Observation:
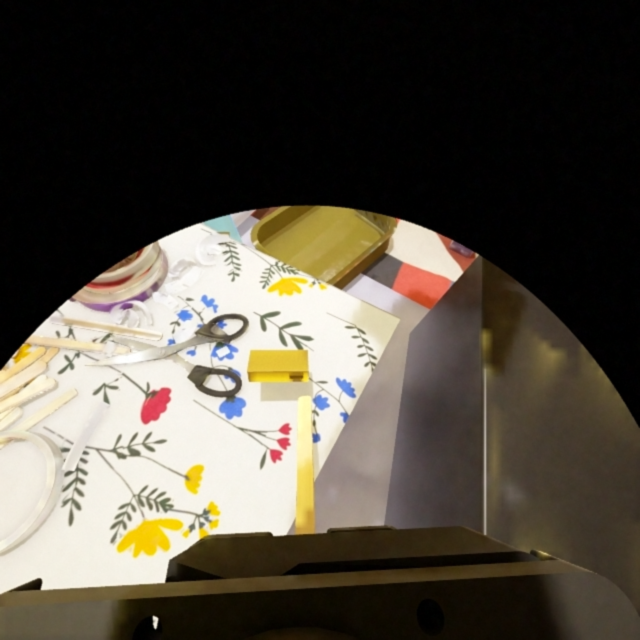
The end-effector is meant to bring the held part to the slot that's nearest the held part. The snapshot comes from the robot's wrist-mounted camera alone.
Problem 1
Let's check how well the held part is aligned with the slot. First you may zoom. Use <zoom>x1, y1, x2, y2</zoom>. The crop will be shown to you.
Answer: <zoom>260, 350, 360, 450</zoom>
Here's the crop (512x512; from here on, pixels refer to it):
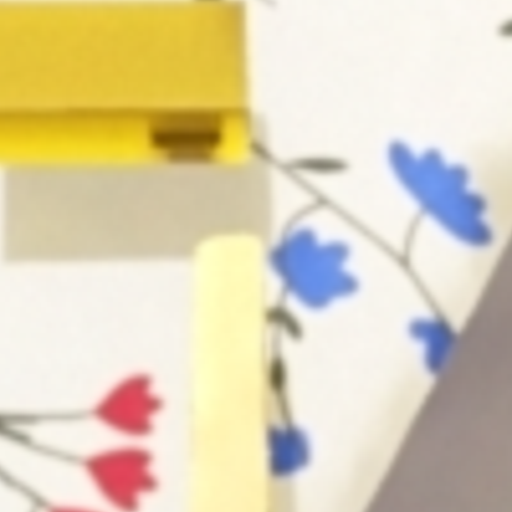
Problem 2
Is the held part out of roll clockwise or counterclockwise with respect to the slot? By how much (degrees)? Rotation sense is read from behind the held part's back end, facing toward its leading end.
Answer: Unclear from this view: probably between 15° clockwise and 17° counterclockwise. A closer look or another angle would help.
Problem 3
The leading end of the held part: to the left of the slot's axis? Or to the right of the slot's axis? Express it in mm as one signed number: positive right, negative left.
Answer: 6
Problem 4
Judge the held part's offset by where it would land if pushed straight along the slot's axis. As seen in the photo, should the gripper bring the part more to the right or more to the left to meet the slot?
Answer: It should bring it more to the left.
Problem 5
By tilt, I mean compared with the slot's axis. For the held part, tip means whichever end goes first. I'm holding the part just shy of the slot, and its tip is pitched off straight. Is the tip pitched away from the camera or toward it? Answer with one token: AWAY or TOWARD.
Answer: AWAY
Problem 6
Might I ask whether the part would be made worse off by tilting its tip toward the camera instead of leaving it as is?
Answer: No
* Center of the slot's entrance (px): (186, 138)
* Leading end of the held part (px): (229, 241)
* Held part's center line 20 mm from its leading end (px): (230, 364)
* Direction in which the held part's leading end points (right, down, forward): [-0.05, -0.56, 0.83]
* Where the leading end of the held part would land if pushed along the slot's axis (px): (227, 136)
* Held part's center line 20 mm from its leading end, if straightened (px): (231, 375)
